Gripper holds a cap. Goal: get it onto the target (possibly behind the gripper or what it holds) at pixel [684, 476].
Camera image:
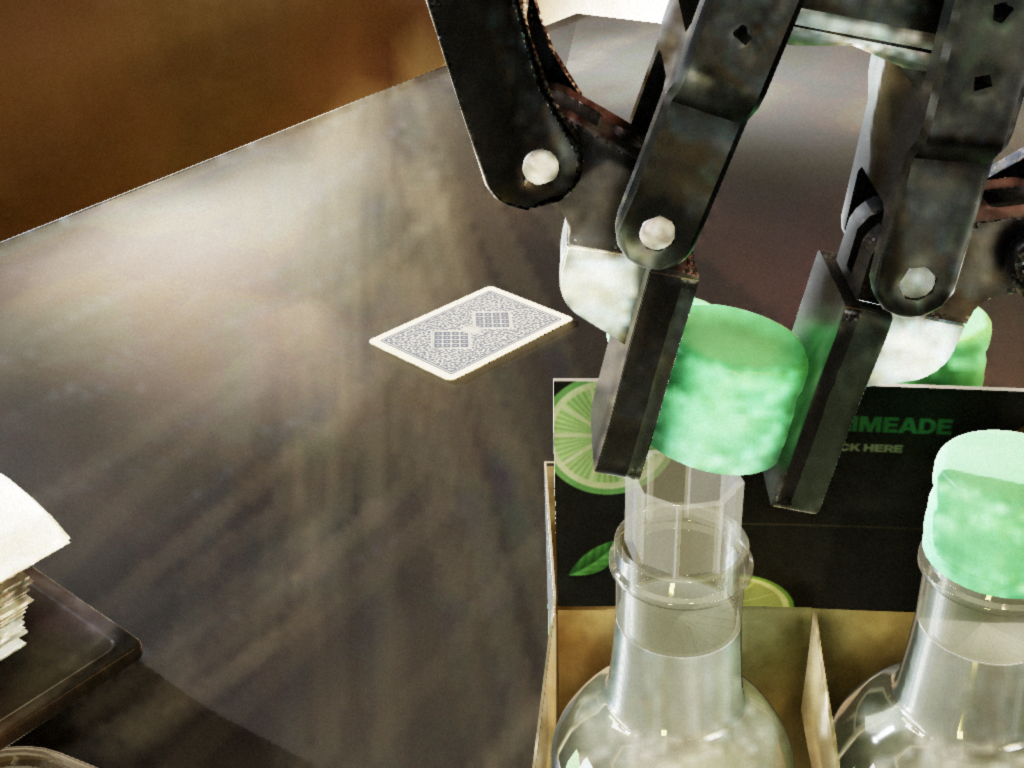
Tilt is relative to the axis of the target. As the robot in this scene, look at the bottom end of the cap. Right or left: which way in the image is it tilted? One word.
left

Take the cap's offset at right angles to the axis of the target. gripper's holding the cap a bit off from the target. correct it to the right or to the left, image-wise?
to the left

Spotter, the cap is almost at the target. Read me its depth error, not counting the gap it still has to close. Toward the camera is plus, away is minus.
+1.3 mm

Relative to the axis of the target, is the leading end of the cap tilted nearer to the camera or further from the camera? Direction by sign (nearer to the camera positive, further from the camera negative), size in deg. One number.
2

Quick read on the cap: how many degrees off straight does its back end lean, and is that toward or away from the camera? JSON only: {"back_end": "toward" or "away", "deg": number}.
{"back_end": "away", "deg": 2}
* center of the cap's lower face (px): [707, 433]
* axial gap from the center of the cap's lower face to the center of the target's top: 9.8 mm
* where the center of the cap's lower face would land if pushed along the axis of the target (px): [704, 482]
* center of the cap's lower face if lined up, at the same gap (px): [686, 428]
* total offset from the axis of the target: 3.7 mm
